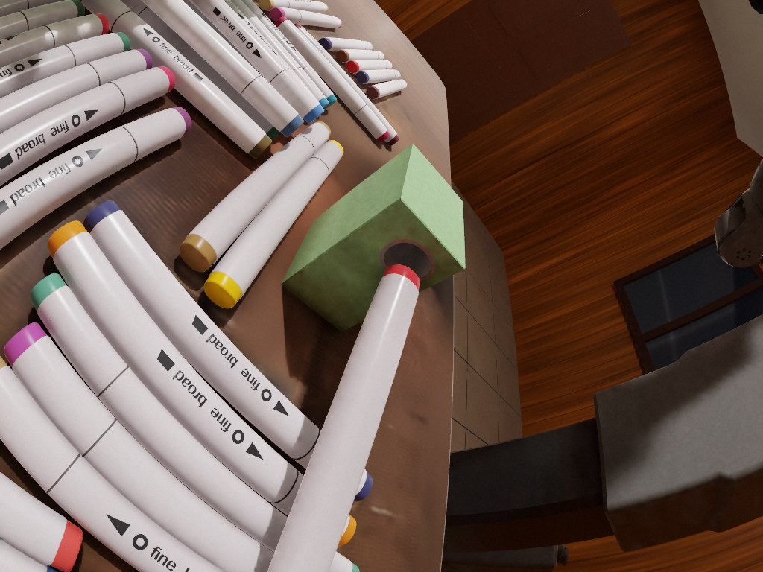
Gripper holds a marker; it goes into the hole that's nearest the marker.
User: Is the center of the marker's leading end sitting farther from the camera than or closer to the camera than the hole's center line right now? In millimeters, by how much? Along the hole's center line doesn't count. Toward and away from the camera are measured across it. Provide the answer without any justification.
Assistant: farther, 1.4 mm
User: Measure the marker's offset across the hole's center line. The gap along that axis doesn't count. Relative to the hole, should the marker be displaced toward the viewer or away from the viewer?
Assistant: Toward the viewer
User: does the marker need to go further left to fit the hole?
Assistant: no
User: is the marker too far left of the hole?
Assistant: yes
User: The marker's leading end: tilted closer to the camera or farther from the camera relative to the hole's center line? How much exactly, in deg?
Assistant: closer, 10°
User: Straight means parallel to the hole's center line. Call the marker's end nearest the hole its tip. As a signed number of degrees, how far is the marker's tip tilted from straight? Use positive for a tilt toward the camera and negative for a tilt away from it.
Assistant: +10°
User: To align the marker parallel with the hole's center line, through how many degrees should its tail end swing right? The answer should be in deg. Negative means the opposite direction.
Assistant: 7
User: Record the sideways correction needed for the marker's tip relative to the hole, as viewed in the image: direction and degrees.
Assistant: Left, 7°
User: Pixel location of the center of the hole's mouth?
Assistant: (407, 262)
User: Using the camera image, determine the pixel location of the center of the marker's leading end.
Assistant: (403, 276)
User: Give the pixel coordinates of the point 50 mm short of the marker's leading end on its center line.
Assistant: (362, 394)
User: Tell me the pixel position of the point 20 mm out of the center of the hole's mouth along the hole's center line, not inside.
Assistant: (401, 298)
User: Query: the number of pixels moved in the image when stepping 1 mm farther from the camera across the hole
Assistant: 1.9
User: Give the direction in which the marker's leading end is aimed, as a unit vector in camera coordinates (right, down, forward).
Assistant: [0.29, -0.77, 0.57]
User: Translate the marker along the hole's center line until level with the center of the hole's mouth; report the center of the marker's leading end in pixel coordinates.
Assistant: (405, 264)
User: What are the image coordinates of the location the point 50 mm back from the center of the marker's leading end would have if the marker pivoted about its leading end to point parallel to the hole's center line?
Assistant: (384, 388)
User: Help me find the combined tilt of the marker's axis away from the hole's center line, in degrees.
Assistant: 12°
